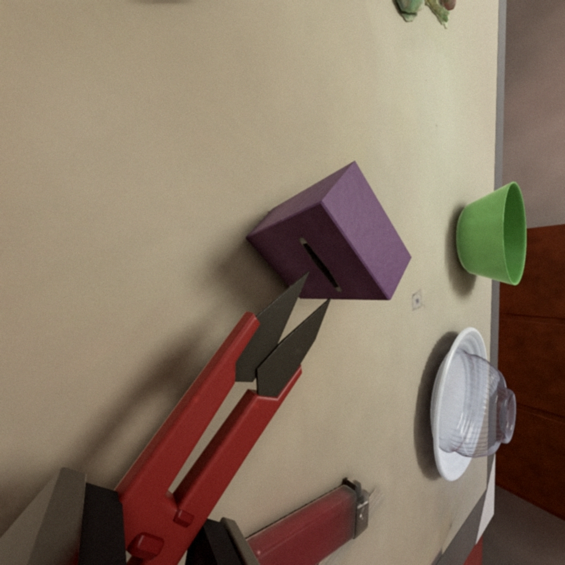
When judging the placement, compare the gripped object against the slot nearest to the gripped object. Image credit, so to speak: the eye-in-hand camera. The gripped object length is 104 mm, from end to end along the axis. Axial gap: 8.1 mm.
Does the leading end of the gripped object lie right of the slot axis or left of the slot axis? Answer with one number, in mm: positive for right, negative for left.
2.9

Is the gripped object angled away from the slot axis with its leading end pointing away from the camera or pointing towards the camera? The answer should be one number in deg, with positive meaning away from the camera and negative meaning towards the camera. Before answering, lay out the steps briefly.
If it were straight, the gripped object would be seen about 61° from end-on
It's seen about 61° from end-on
Its rear end leans 61 - 61 = 0°
So: 0

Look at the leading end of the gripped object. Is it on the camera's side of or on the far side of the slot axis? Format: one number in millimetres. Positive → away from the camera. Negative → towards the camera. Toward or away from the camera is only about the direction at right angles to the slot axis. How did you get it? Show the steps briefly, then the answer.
Leading end at (320, 284), slot at (321, 266)
Gap along the axis ≈ 8.1 mm
Pushed straight in, it lands at (332, 266)
Its miss has a component of 5.8 px towards the camera
Scale that way ≈ 1.64 px/mm
Offset = 5.8 / 1.64 = 3.5 mm
So: -3.5

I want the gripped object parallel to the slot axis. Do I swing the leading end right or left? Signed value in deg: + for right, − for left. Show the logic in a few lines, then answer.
Leading end at (320, 284)
50 mm back along its center line: (211, 441)
If it were straight, that would be at (213, 443)
The difference has a component of 2.3 px left
At about 4.4 px/mm, that's 2.3 / 4.4 = 0.5 mm
Its rear end leans asin(0.5 / 50) = 1° that way, so its leading end points right
So: -1
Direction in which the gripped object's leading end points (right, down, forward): [0.56, -0.72, 0.41]
